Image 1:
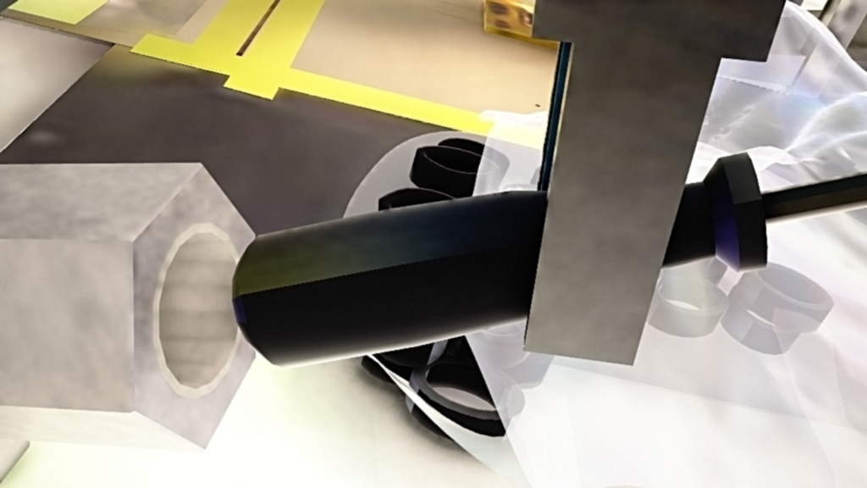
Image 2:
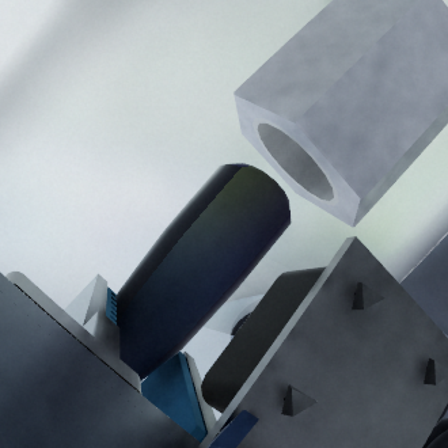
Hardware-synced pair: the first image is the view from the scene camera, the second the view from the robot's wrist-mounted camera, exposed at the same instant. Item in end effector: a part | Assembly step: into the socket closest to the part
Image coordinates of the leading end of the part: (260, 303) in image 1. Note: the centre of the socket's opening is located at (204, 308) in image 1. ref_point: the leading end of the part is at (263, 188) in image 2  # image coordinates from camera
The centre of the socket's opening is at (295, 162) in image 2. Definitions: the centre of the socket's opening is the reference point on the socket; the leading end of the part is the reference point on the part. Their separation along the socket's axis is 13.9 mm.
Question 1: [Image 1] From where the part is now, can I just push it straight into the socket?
Not yet. Swing the part's tail end 11° toward the bottom of the picture and 7° to the far side, pivoting on its leading end. Shift the part 5 mm to the far side. Then slide it straight in.
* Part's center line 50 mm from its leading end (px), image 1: (512, 254)
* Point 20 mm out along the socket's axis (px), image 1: (298, 311)
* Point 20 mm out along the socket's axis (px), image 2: (251, 208)
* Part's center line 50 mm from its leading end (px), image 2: (157, 316)
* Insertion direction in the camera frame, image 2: [0.69, -0.72, 0.13]
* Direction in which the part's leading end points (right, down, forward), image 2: [0.59, -0.73, 0.34]
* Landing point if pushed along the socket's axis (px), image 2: (294, 156)
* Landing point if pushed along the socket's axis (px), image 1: (193, 301)
